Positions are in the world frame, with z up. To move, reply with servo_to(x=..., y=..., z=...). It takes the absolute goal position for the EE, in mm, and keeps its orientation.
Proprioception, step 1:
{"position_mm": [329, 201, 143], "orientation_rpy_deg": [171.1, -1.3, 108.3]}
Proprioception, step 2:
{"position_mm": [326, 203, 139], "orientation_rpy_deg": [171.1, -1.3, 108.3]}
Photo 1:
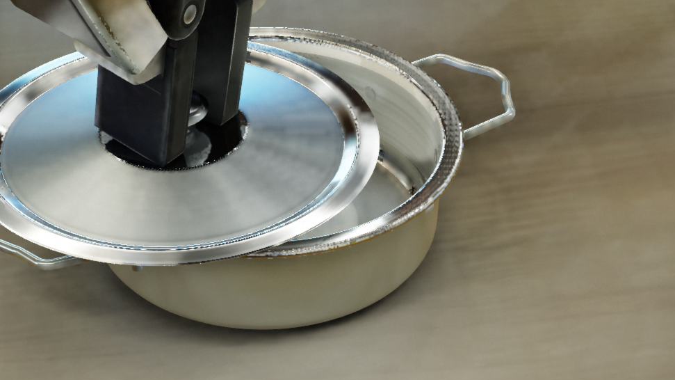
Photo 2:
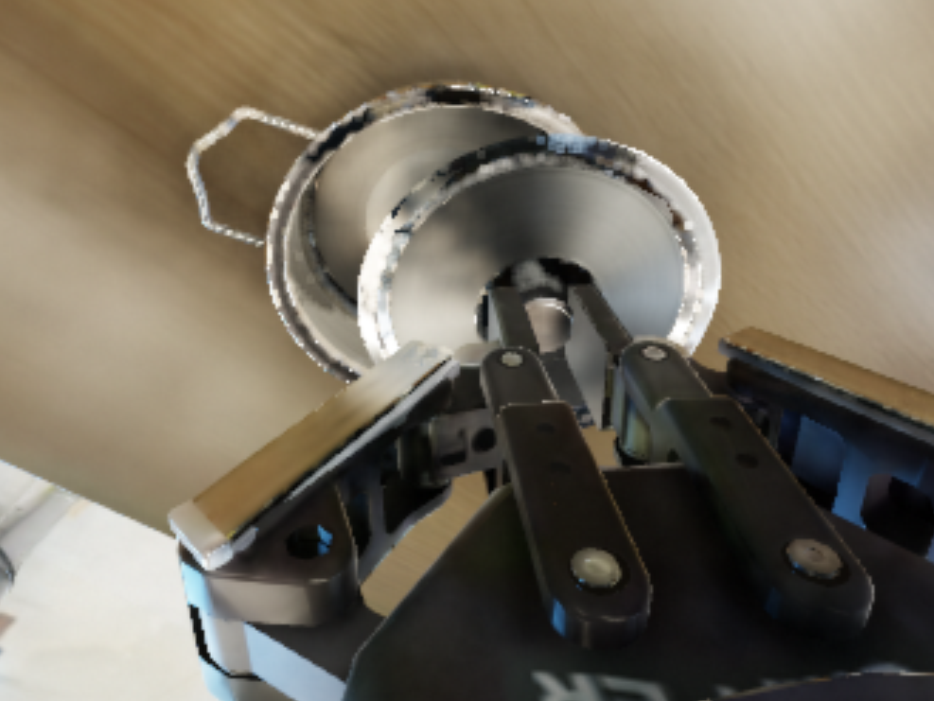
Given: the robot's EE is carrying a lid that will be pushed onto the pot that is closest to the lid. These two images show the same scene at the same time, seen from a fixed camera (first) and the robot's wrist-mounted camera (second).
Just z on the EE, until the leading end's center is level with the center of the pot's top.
servo_to(x=326, y=203, z=135)

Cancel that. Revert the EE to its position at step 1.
servo_to(x=329, y=201, z=143)

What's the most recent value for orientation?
[171.1, -1.3, 108.3]

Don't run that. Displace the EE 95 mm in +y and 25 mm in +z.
servo_to(x=326, y=298, z=164)
